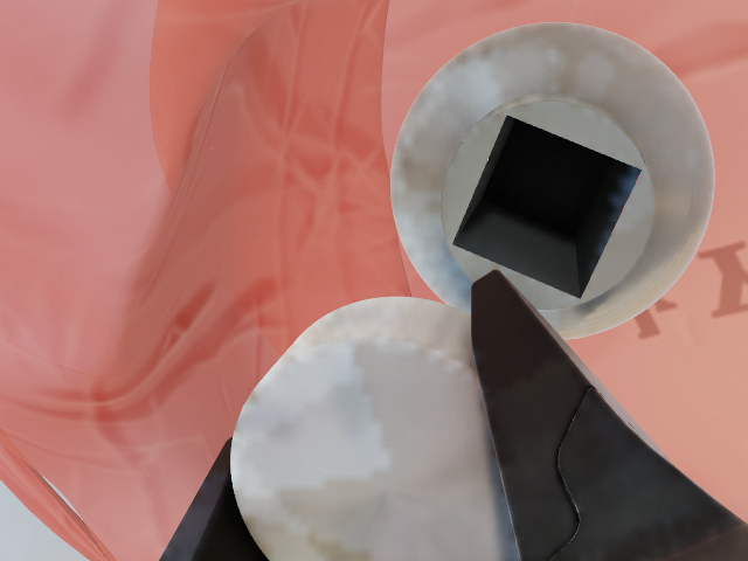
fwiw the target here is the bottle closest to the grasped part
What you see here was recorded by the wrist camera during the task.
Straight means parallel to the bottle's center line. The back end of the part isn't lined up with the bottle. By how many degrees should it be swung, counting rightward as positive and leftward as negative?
+2.3°
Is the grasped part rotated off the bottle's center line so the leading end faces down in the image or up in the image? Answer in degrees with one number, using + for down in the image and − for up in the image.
-5.3
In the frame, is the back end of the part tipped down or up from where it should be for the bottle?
down
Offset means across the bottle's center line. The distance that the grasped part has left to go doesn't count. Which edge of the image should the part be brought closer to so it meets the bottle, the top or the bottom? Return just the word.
top
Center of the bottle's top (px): [543, 208]
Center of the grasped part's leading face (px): [407, 435]
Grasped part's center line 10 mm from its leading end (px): [390, 472]
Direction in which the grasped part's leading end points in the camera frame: [0.24, -0.31, 0.92]
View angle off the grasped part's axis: 30.4°
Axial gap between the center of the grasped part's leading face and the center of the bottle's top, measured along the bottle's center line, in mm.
Unclear when looking along the axis: about 13 to 28 mm. A look from the side would help.
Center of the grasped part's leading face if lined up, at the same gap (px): [540, 235]
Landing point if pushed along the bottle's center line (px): [431, 379]
